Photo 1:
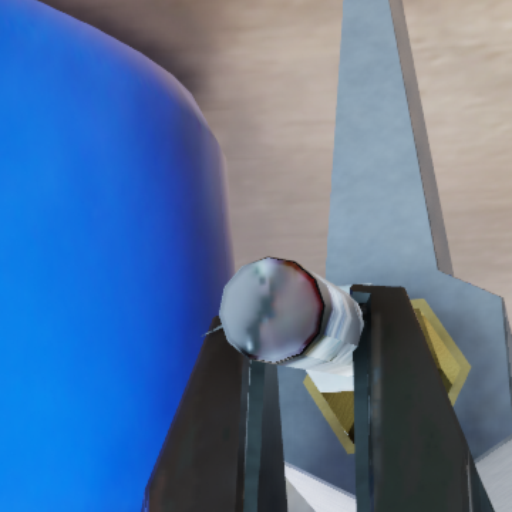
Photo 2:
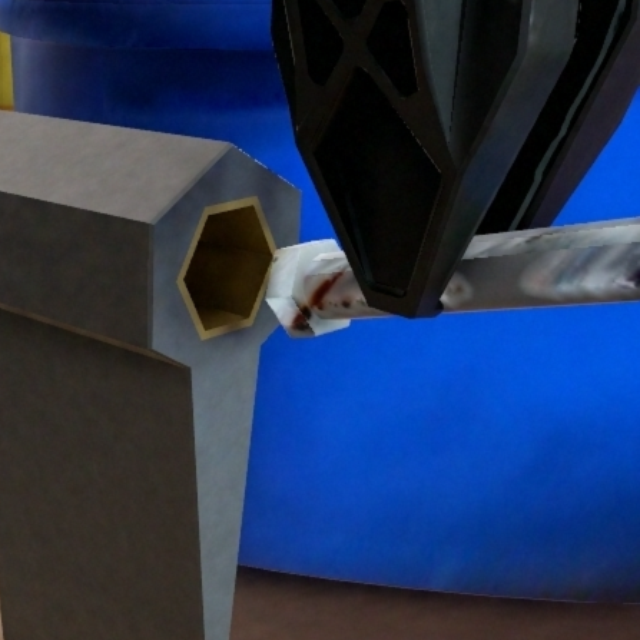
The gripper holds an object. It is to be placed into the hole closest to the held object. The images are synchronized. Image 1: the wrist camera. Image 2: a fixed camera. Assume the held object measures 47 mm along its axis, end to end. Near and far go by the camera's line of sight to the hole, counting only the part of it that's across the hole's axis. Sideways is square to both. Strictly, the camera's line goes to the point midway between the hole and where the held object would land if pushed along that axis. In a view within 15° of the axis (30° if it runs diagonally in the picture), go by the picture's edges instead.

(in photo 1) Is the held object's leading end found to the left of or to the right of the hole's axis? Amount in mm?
left, 1.7 mm
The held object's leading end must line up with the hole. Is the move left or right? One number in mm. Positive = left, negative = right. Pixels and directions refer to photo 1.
-1.7
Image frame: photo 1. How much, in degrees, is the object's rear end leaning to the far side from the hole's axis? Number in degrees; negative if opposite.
-15
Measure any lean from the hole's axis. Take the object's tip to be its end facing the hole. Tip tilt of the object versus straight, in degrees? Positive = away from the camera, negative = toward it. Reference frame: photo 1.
+15°
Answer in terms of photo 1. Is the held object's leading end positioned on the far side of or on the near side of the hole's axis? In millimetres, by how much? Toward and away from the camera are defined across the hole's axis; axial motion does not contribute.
far side, 2.3 mm
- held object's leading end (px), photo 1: [350, 339]
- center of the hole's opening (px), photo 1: [386, 374]
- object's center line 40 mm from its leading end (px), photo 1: [285, 315]
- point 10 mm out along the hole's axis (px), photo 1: [372, 345]
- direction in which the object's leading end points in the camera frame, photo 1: [0.11, 0.17, 0.98]
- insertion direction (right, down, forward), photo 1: [0.16, 0.43, 0.89]
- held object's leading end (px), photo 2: [297, 289]
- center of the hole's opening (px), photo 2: [229, 268]
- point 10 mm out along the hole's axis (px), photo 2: [298, 284]
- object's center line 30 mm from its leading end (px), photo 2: [542, 267]
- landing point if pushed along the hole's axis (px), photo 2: [242, 276]
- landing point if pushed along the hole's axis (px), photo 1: [363, 363]
